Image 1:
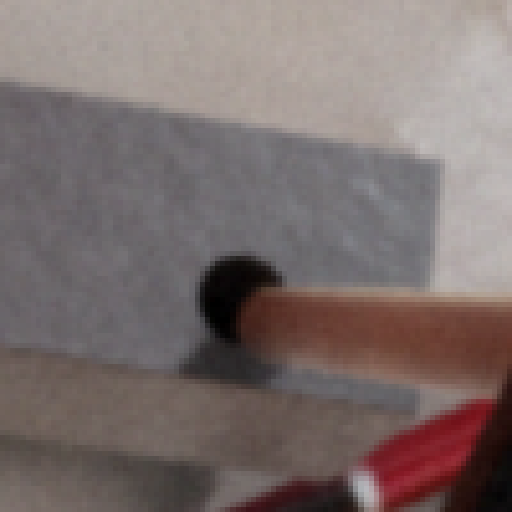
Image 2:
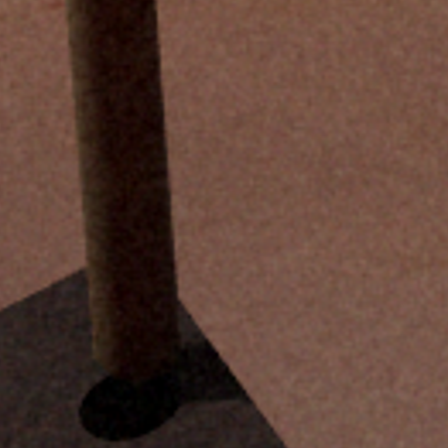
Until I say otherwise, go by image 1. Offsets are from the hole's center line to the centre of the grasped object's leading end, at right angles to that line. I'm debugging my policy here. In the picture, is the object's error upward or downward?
Downward
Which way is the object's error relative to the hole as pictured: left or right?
Right
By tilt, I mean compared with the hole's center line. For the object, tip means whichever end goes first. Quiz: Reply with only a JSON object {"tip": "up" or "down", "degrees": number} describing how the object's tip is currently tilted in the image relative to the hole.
{"tip": "up", "degrees": 14}
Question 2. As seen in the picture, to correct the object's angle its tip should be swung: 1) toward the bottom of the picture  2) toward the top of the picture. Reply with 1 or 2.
1
